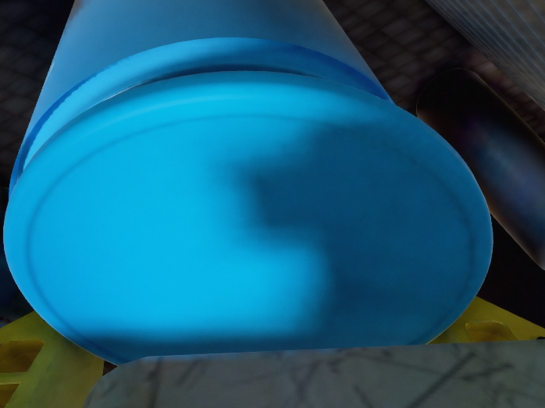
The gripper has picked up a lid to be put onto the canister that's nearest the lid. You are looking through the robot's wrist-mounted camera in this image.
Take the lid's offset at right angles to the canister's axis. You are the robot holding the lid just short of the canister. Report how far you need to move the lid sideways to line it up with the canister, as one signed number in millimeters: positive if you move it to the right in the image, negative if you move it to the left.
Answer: -4 mm
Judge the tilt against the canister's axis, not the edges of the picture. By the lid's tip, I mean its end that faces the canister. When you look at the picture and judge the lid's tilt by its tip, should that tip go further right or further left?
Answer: The tip should go further left.
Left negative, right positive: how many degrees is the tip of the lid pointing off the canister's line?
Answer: 10°
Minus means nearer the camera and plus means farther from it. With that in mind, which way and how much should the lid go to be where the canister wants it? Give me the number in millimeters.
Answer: -1 mm
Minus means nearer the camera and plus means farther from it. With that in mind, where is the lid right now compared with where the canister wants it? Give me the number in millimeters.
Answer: +1 mm
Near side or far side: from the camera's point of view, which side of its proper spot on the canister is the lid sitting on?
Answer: Far side
